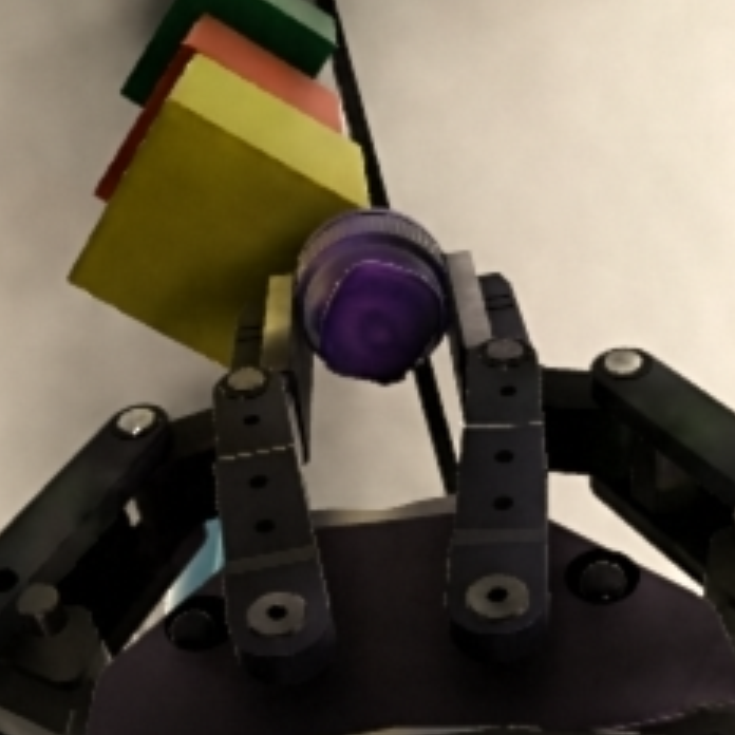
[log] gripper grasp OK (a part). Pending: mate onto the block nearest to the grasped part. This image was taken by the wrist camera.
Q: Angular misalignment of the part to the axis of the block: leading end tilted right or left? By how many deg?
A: 2° right

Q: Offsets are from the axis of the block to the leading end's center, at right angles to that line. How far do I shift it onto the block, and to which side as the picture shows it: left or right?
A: 34 mm to the left

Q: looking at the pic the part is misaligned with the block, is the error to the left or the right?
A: to the right

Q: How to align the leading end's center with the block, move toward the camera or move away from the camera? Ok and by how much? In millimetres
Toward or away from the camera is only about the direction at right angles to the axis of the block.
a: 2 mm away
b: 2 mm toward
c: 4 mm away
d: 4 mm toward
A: b

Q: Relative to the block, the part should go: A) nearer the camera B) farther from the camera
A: A

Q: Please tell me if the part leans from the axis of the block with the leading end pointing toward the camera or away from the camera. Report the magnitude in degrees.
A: 4° away

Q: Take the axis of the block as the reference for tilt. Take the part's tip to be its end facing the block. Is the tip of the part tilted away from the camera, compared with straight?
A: Yes
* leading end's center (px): (371, 278)
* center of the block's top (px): (213, 250)
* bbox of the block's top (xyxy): [63, 95, 373, 387]
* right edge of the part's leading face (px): (446, 283)
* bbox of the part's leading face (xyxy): [296, 207, 447, 346]
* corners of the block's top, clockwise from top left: (167, 95), (373, 214), (257, 387), (63, 282)
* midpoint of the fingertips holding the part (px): (374, 301)
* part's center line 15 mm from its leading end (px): (373, 304)
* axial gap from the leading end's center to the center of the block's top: 6 mm
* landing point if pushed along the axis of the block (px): (370, 268)
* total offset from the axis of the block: 34 mm
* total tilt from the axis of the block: 5°
